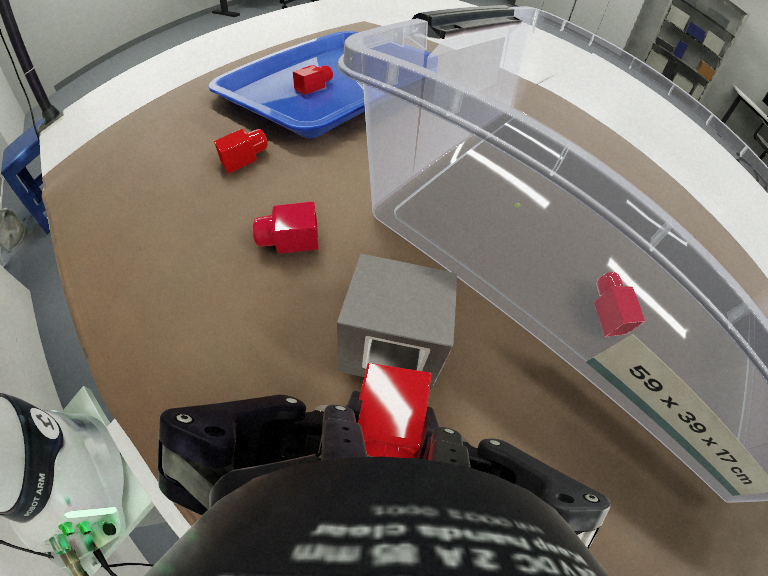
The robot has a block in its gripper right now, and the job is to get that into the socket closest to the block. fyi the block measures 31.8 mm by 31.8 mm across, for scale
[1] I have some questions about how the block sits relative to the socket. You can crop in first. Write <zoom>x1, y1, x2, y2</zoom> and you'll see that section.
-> <zoom>270, 220, 540, 490</zoom>
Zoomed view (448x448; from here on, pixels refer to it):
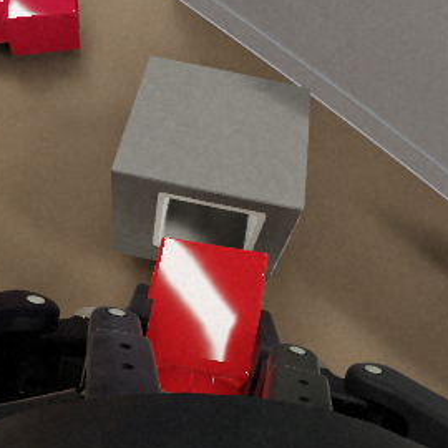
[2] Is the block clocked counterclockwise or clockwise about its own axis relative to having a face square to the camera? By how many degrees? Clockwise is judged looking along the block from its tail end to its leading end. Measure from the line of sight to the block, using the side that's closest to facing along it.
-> Counterclockwise, 2°
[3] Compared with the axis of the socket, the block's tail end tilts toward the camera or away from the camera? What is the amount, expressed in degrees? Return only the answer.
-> Away, 5°
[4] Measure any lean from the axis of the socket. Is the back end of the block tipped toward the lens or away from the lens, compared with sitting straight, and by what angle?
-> Away from the lens, 5°
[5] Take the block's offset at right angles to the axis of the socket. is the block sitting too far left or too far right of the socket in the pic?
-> too far right
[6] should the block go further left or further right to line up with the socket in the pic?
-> further left
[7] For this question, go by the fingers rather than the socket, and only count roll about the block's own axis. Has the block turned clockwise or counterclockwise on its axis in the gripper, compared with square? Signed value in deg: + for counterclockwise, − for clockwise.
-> 7
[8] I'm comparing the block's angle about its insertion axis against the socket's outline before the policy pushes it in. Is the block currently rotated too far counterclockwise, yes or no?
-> Yes.
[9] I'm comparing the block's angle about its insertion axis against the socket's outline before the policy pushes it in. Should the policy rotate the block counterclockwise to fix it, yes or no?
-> No.
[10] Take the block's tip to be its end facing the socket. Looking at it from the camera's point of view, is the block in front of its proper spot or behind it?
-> front
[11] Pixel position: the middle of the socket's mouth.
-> x=205, y=231
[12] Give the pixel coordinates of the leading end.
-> x=213, y=265
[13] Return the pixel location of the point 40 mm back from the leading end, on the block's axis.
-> x=189, y=387
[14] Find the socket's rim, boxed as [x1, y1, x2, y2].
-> [158, 196, 259, 260]
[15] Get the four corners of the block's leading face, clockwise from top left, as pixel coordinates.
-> x=161, y=235, x=268, y=252, x=257, y=290, x=166, y=275
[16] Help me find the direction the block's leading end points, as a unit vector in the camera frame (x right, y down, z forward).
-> [0.19, -0.77, 0.61]
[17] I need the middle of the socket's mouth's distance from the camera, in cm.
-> 20.7 cm
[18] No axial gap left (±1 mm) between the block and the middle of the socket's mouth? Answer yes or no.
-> No
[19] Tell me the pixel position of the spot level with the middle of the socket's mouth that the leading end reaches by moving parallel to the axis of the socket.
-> x=223, y=209
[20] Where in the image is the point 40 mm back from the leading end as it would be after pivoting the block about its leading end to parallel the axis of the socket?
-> x=190, y=384
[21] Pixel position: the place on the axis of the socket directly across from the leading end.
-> x=195, y=284
